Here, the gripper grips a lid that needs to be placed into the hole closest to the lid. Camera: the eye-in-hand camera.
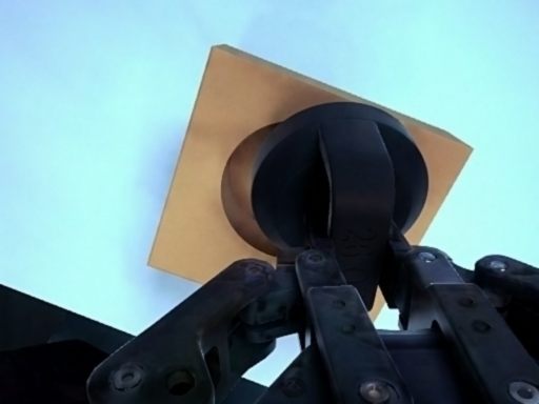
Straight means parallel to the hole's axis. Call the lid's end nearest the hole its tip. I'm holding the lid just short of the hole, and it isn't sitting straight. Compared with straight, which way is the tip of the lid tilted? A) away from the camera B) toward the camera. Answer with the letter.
B
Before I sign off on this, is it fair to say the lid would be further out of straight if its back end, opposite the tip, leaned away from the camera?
Yes
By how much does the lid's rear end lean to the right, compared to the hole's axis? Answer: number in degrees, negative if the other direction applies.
2
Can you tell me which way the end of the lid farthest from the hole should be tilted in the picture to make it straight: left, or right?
Left
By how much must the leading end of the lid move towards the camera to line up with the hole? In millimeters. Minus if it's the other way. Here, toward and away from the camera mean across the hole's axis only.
-12.9
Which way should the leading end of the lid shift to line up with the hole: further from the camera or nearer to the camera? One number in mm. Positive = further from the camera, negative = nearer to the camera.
12.9
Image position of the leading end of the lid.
(334, 179)
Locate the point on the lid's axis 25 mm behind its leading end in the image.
(342, 213)
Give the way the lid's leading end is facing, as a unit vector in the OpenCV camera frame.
[-0.02, -0.60, 0.80]
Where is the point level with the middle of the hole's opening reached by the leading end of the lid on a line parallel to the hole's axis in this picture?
(330, 166)
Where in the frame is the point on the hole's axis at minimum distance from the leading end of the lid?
(293, 210)
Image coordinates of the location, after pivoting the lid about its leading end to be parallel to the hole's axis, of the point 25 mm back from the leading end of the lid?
(339, 199)
